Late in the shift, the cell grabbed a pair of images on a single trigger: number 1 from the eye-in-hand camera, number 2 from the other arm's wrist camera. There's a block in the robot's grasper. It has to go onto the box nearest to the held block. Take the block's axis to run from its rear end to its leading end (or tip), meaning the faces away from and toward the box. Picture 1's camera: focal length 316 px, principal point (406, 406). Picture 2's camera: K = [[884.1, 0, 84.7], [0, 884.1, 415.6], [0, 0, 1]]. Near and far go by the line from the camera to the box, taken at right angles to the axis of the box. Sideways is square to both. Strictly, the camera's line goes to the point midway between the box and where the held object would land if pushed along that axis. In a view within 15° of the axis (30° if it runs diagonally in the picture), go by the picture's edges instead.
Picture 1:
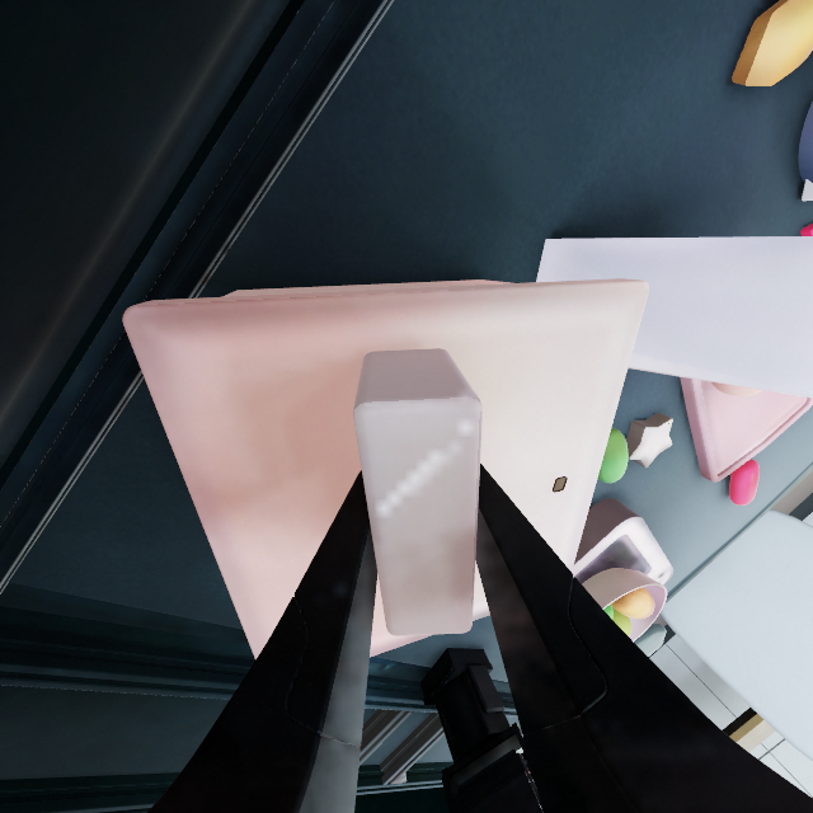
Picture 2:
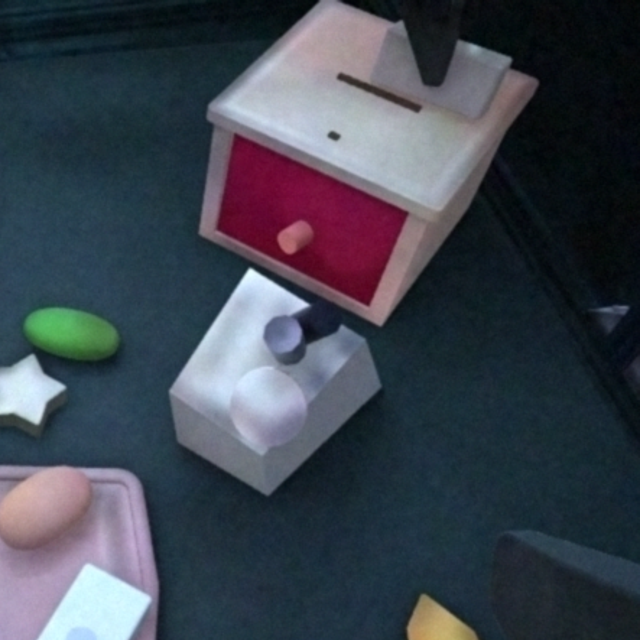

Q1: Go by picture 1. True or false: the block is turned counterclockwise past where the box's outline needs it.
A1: True

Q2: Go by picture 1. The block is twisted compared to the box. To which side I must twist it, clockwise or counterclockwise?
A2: Clockwise

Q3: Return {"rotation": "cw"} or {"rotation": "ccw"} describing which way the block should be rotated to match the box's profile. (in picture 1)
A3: {"rotation": "cw"}

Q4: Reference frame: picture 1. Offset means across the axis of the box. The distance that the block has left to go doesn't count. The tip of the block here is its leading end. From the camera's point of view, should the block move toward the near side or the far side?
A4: Toward the far side.

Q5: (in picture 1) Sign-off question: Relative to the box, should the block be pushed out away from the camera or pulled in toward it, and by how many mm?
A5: Out away from the camera, 30.7 mm

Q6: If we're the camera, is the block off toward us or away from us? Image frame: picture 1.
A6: toward us

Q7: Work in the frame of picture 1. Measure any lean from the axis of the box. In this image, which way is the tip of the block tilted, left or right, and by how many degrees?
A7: Right, 14 degrees

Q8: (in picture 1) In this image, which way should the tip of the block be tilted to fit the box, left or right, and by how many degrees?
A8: Left, 14 degrees
